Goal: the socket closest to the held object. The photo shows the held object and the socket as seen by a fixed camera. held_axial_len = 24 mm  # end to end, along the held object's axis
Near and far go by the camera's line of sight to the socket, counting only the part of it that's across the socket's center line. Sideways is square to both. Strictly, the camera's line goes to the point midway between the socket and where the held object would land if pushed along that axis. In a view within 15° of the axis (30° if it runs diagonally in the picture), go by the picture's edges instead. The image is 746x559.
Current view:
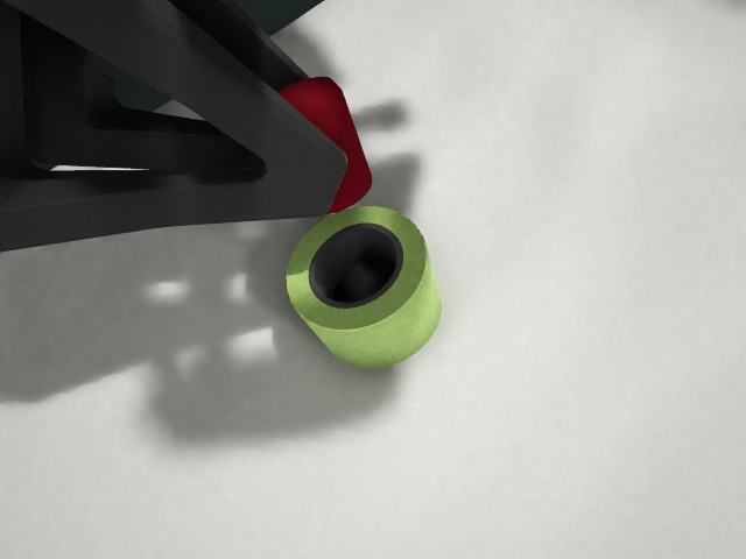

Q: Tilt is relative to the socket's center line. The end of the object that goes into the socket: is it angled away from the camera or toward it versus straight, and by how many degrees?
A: Toward the camera, 13.6°
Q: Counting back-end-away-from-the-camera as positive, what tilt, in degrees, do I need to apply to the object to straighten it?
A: -13.6 degrees
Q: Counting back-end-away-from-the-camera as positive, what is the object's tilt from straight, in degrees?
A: 13.6 degrees
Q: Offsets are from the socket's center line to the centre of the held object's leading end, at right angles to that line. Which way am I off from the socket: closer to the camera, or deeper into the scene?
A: Deeper into the scene.
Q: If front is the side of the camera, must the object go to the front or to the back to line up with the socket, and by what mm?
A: To the front, 10.4 mm.
